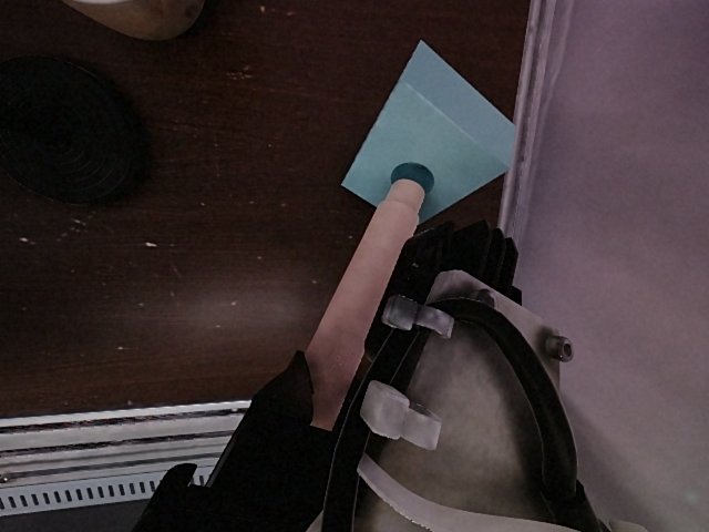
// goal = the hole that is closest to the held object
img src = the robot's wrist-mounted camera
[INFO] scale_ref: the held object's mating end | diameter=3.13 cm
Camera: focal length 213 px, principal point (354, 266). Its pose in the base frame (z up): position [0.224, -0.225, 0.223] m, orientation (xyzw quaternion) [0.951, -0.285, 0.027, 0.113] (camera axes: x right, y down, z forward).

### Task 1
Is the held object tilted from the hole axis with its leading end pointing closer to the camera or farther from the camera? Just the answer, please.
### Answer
closer

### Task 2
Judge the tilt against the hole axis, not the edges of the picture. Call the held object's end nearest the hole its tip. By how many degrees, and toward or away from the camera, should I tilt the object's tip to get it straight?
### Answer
10.7 degrees, away from the camera.

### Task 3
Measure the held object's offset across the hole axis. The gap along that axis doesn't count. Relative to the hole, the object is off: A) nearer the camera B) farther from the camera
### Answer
B

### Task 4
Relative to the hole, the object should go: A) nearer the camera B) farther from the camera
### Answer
A

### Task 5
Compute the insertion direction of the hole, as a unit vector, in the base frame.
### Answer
[0.77, 0.43, -0.48]

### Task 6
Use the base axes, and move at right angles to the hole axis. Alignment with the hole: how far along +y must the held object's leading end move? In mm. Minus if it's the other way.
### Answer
+1.9

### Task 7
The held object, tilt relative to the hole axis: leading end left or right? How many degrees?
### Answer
4.2 deg right

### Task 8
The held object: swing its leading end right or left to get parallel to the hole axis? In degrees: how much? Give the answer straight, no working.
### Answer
4.2 deg left

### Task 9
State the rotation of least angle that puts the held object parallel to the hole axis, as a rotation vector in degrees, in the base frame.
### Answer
[-5, 10, 0]

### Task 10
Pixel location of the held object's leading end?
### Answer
(409, 189)

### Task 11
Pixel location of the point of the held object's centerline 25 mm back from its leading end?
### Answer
(395, 218)

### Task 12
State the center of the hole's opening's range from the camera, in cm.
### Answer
17.3 cm

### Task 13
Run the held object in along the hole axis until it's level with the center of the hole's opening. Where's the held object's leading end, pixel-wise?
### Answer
(410, 184)
